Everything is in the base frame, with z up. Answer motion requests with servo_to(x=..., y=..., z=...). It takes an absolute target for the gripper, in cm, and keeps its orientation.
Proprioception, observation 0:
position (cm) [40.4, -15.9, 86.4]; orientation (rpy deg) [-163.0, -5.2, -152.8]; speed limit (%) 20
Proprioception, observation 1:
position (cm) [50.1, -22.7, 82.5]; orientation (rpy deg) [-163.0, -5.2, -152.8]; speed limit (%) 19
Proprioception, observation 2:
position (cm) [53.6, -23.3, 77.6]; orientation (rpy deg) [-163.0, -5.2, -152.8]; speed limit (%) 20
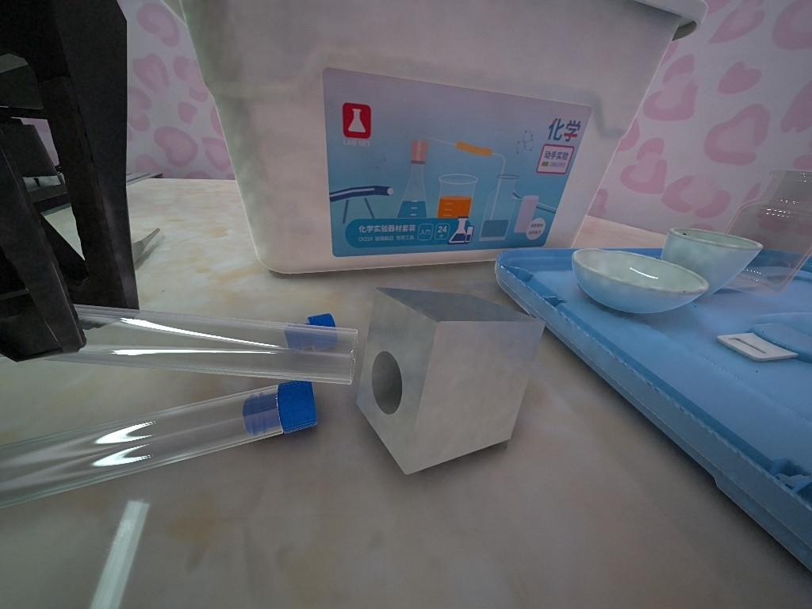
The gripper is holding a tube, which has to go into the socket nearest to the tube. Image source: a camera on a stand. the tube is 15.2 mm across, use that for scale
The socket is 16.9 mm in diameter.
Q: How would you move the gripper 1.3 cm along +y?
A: servo_to(x=53.6, y=-22.0, z=77.6)
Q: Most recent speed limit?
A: 20%
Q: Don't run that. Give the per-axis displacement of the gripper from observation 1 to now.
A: [3.5, -0.6, -4.9]
